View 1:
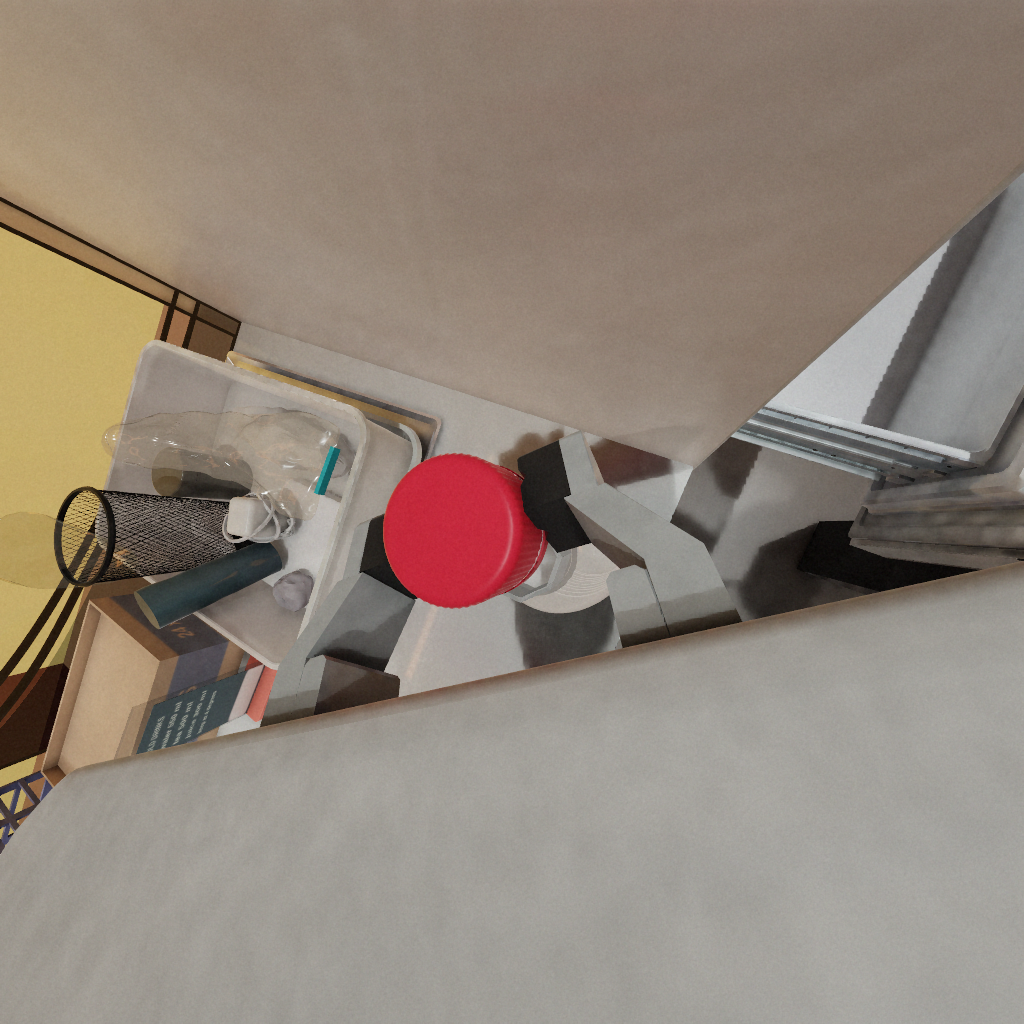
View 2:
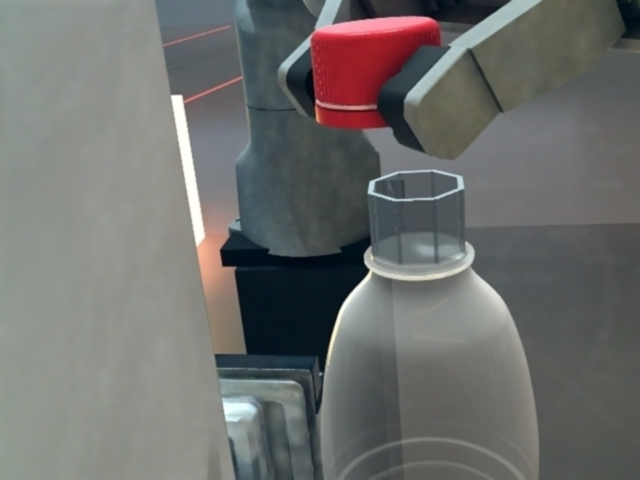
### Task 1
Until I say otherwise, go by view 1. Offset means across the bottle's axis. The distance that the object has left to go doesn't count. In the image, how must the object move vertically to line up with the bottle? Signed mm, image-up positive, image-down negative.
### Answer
-8.9 mm
